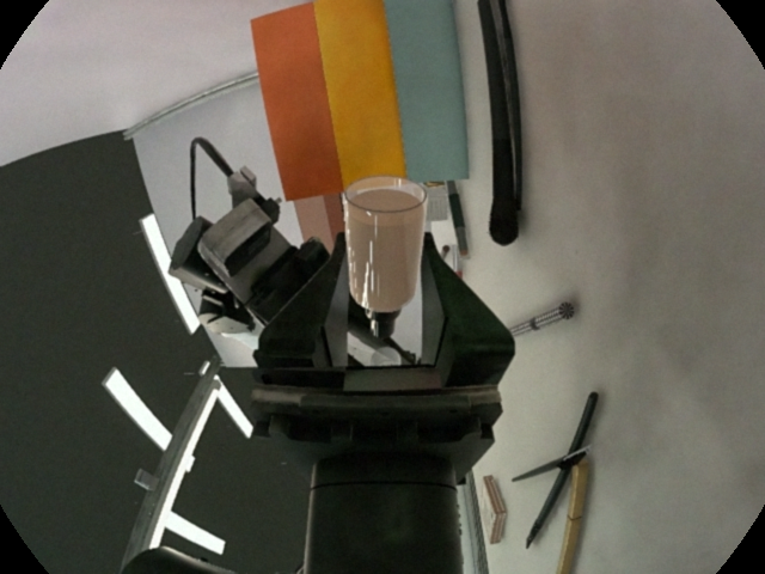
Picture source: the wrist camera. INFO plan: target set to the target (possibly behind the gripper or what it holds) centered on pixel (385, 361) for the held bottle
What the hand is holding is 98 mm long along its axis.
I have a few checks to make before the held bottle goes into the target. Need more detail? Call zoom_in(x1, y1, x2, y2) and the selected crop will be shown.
zoom_in(310, 260, 460, 410)
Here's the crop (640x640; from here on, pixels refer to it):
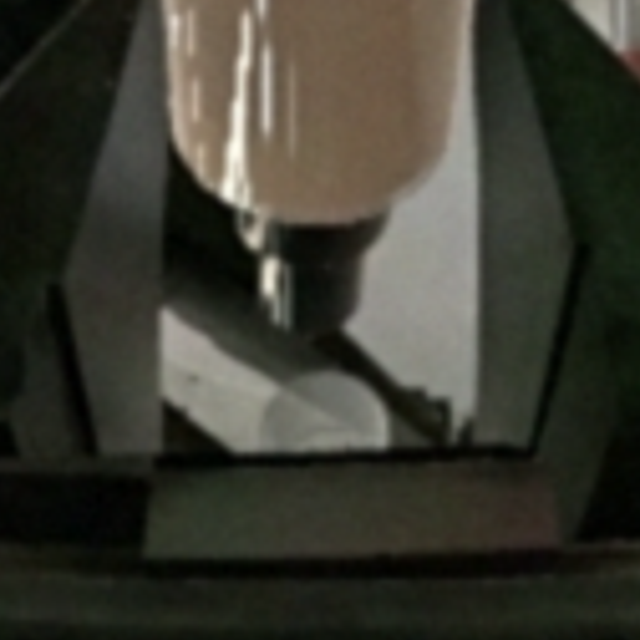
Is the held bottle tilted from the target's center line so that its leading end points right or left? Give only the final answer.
left
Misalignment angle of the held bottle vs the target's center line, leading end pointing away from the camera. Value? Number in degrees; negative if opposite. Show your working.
Leading end at (310, 296)
50 mm back along its center line: (316, 52)
If it were straight, that would be at (281, 117)
The difference has a component of 64.7 px away from the camera
At about 6.68 px/mm, that's 64.7 / 6.68 = 9.7 mm
Its back end leans asin(9.7 / 50) = 11° that way, so its leading end points towards the camera
Final answer: -11
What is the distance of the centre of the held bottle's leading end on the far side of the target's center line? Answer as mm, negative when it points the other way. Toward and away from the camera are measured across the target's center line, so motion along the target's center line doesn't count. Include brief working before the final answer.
Leading end at (310, 296), target at (324, 431)
Gap along the axis ≈ 33.8 mm
Pushed straight in, it lands at (323, 377)
Its miss has a component of 54.0 px away from the camera
Scale that way ≈ 5.3 px/mm
Offset = 54.0 / 5.3 = 10.2 mm
Final answer: 10.2
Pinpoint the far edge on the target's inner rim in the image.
(315, 375)
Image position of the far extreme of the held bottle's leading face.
(302, 255)
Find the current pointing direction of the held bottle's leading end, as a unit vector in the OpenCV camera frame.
[-0.01, 0.71, 0.70]
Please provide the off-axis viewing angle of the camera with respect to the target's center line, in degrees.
20°
